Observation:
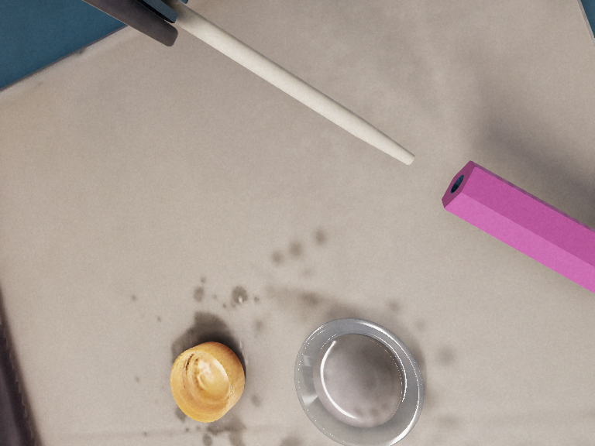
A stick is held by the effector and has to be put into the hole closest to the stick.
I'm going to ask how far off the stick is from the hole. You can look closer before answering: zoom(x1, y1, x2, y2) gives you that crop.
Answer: zoom(330, 60, 520, 250)
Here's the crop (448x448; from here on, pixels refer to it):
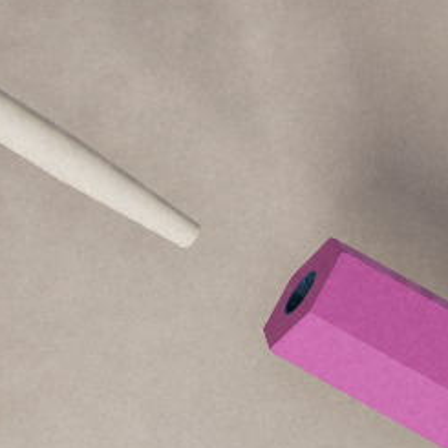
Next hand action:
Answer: Tilt the stick's back end 3° down in the image and 17° away from the camera, pivoting on its leading end. Move the stick 2 mm away from the camera. Then guide it straight in.
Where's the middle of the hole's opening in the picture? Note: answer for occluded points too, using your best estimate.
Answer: (300, 293)
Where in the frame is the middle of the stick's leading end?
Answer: (193, 237)
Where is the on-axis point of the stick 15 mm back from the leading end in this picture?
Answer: (91, 173)
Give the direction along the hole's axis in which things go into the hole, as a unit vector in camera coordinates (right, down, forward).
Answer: [0.87, 0.50, -0.03]
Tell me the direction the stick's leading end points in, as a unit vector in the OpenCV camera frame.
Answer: [0.85, 0.45, 0.26]
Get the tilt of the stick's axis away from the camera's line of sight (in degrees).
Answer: 65
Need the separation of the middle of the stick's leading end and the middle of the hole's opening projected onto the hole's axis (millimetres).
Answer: 14
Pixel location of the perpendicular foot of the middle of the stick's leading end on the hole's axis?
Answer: (193, 233)
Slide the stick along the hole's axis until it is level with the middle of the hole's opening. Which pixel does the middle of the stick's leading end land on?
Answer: (301, 297)
